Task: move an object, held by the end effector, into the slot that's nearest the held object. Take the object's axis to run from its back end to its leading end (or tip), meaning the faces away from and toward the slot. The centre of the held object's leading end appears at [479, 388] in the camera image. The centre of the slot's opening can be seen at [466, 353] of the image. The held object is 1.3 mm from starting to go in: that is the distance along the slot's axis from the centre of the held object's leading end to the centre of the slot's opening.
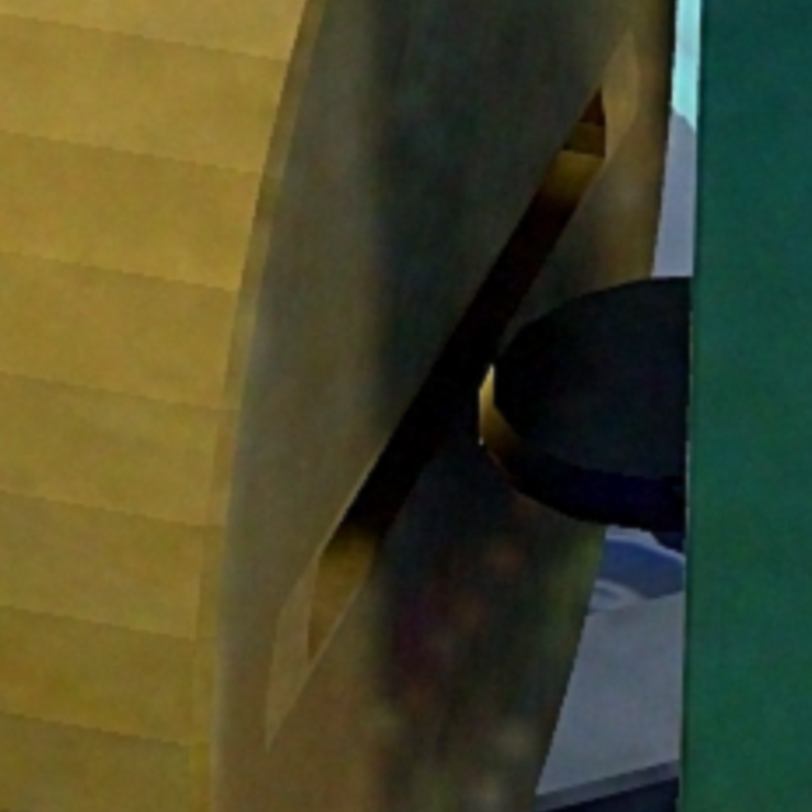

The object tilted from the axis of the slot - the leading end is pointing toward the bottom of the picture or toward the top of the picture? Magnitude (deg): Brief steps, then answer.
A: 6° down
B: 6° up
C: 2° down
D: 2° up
Leading end at [479, 388]
10 mm back along its center line: [709, 402]
If it were straight, that would be at [705, 426]
The difference has a component of 24.7 px toward the top of the picture
At about 23.46 px/mm, that's 24.7 / 23.46 = 1.1 mm
Its back end leans asin(1.1 / 10) = 6° that way, so its leading end points toward the bottom of the picture
Answer: A
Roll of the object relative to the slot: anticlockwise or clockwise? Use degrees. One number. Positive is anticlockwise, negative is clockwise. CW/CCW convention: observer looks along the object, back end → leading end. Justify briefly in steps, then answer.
Across its leading end, its midline runs from [477, 363] to [480, 412]
Matched to the slot, that would run from [477, 363] to [480, 413]
So it's rolled about 1° anticlockwise
Answer: 1
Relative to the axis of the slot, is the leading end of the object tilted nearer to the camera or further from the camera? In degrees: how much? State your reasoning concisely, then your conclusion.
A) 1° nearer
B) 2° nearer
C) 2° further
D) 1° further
If it were straight, the object would be seen about 76° from end-on
It's seen about 78° from end-on
Its back end leans 78 - 76 = 2° further from the camera, so its leading end points nearer to the camera
Answer: B
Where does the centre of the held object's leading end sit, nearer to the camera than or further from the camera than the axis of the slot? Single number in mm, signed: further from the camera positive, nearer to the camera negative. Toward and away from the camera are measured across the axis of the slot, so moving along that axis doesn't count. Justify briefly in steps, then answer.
Leading end at [479, 388], slot at [466, 353]
Gap along the axis ≈ 1.3 mm
Pushed straight in, it lands at [450, 383]
Its miss has a component of 11.2 px nearer to the camera
Scale that way ≈ 5.58 px/mm
Offset = 11.2 / 5.58 = 2.0 mm
Answer: -2.0
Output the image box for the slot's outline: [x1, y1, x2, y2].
[307, 71, 608, 668]
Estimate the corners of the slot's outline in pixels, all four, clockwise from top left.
[608, 71], [605, 157], [307, 668], [308, 575]
